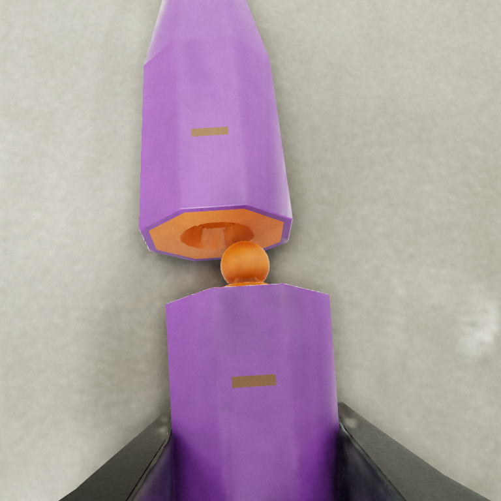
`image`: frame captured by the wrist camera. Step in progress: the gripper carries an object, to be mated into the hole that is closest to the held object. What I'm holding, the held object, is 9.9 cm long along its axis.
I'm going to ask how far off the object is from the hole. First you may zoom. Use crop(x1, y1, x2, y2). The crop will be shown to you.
crop(70, 160, 350, 440)
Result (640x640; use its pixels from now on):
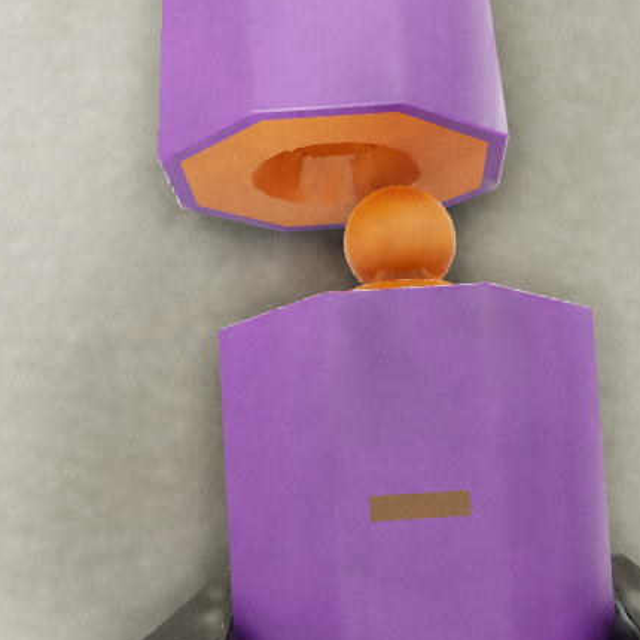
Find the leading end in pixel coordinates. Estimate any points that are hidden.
[396, 189]
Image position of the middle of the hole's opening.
[337, 174]
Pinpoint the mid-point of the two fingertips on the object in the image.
[419, 610]
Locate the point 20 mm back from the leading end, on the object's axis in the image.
[408, 388]
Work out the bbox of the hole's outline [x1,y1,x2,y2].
[255, 143, 417, 201]
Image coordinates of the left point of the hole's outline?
[254, 179]
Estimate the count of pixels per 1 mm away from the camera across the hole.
3.4
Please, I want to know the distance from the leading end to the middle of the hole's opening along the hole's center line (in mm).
3
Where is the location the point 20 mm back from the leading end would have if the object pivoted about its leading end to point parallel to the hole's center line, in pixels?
[411, 388]
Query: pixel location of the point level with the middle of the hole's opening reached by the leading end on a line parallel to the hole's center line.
[394, 162]
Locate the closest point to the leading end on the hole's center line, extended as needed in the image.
[339, 200]
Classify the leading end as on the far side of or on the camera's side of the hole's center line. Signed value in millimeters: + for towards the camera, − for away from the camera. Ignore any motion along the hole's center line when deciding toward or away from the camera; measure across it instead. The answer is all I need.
2
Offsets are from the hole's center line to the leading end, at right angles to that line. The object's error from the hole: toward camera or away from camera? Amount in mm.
Toward camera, 2 mm.
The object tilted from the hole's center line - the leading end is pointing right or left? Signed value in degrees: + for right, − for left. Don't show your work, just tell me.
1
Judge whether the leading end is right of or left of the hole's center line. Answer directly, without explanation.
Right
